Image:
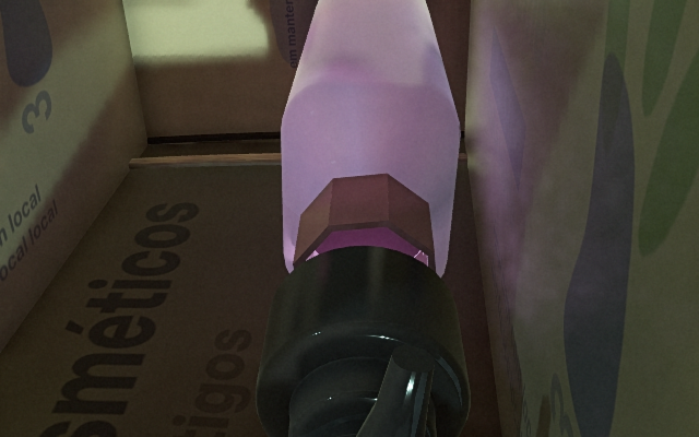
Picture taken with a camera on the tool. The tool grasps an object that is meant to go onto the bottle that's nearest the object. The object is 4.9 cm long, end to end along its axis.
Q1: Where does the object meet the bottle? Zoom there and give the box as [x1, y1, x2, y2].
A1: [230, 107, 560, 437]
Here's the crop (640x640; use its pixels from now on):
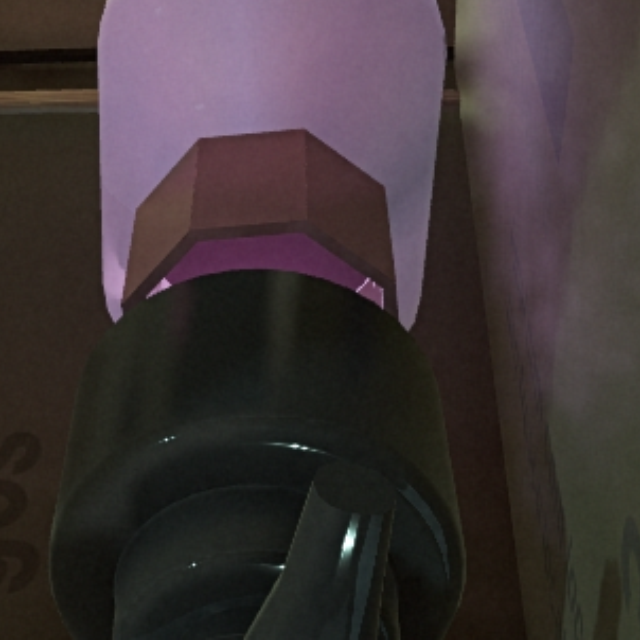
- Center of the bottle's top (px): (263, 341)
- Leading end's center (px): (257, 423)
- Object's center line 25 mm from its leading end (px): (256, 614)
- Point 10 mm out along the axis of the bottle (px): (262, 402)
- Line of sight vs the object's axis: 38 degrees
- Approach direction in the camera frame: [0.02, -0.51, 0.86]
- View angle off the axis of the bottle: 35 degrees
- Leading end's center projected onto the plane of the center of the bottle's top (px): (258, 355)
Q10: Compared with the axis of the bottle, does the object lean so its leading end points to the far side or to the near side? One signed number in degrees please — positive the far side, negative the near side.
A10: 0
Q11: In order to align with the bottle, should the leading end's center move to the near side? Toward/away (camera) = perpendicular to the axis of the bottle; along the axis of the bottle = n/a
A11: Yes
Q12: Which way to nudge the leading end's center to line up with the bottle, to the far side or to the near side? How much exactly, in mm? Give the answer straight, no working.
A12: Near side, 1.7 mm
